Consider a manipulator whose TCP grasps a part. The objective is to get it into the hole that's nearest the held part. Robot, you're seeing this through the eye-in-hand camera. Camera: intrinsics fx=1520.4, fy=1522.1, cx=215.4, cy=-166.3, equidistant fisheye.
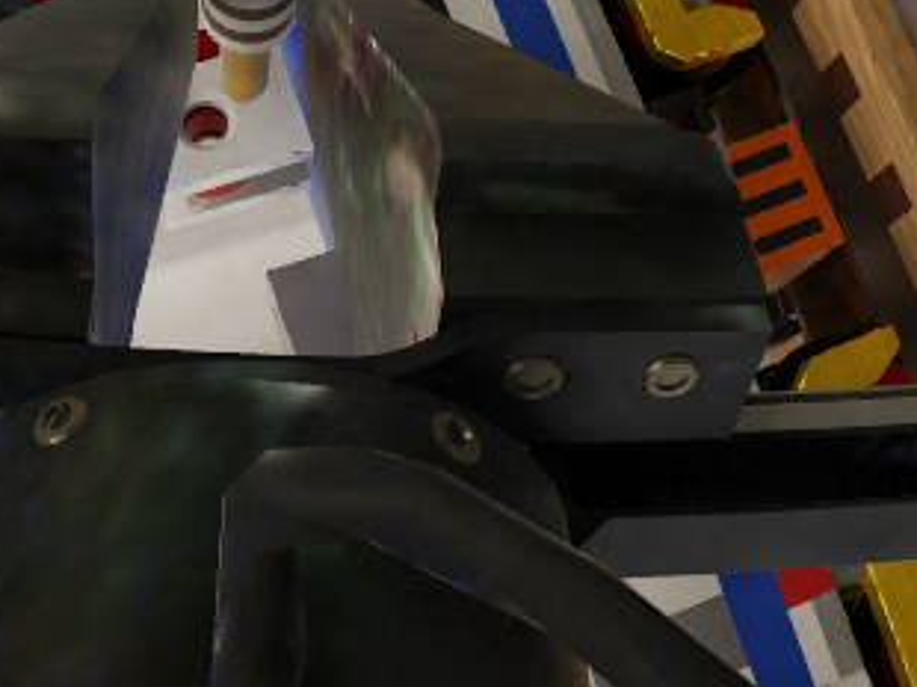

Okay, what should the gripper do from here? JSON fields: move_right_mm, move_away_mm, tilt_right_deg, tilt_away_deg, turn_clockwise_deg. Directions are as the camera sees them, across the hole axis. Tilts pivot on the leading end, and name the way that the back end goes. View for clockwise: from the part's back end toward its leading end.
{"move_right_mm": -6.8, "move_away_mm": 2.3, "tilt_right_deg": -2, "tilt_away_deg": -1, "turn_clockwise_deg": 0}
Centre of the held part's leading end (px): (242, 95)
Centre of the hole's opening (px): (204, 120)
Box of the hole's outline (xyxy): [176, 94, 232, 146]
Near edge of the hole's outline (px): (205, 147)
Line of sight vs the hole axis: 19 degrees
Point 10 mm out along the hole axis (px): (203, 102)
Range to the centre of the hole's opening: 27.5 cm
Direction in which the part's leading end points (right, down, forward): [-0.01, 0.51, 0.86]
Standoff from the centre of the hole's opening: 18.9 mm
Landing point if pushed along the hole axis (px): (242, 130)
